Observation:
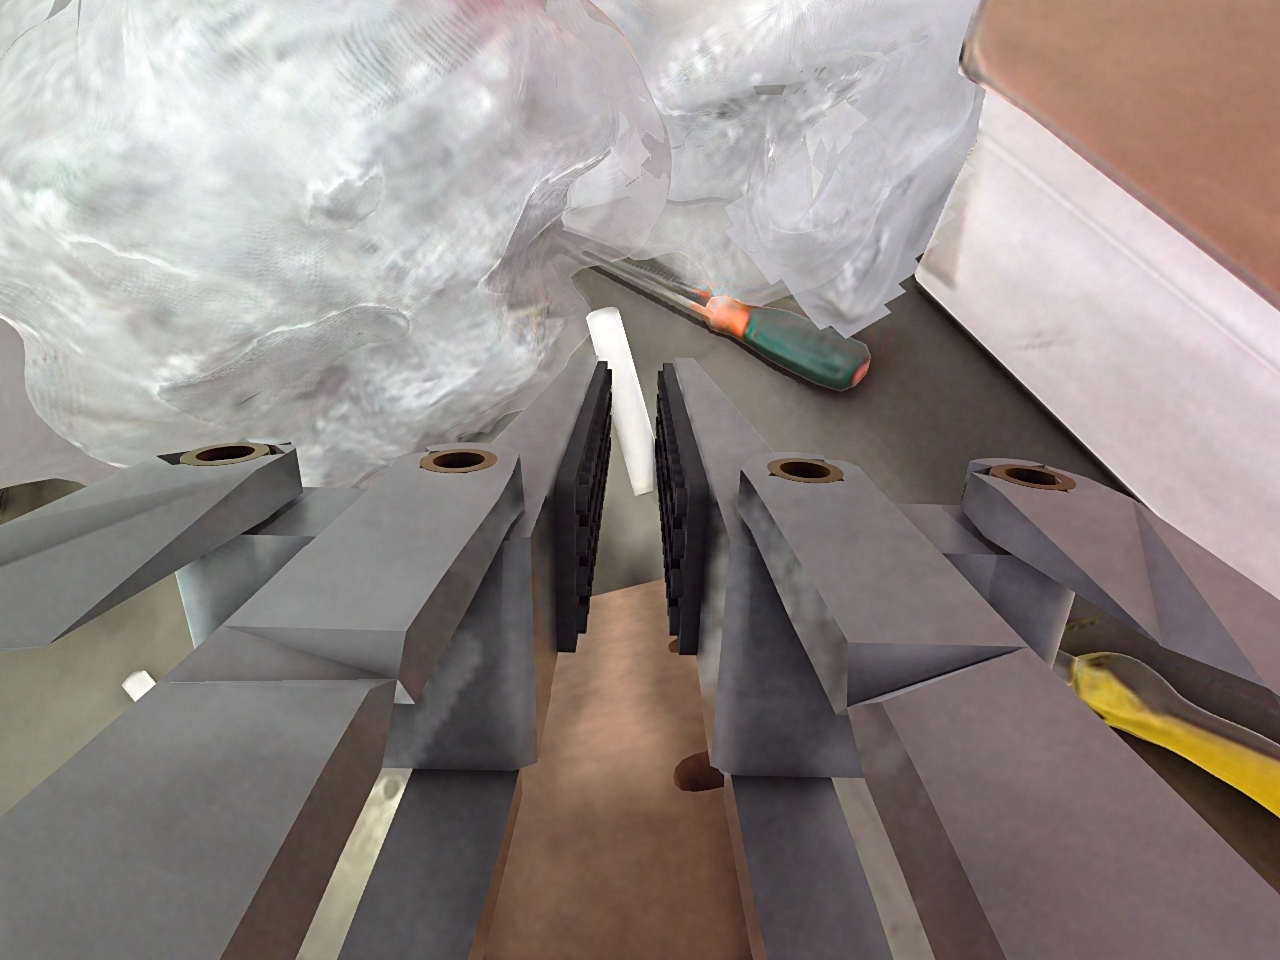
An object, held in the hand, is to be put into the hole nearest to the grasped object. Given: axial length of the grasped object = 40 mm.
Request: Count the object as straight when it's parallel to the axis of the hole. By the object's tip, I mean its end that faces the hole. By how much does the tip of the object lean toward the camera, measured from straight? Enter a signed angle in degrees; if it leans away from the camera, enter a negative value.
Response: 8.0°
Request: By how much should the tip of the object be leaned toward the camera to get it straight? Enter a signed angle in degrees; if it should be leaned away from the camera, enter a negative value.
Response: -8.0°
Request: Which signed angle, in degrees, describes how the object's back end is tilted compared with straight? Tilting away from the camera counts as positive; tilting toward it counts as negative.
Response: +8.0°
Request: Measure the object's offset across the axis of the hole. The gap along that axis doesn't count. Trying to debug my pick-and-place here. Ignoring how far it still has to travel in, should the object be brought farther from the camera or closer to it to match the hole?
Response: Farther
